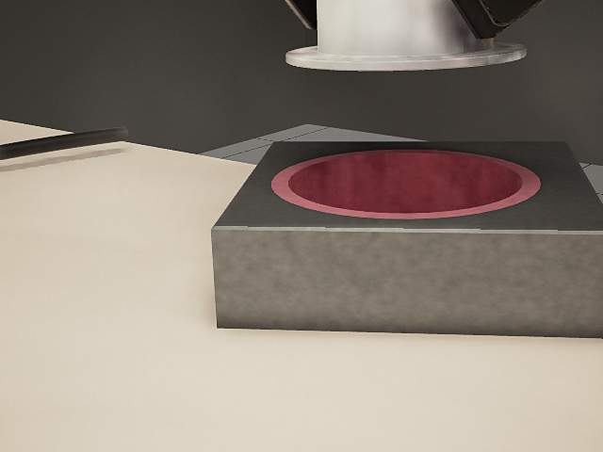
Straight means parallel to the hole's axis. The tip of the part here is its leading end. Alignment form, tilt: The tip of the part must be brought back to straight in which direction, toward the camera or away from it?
The tip must be brought back 4° away from the camera.
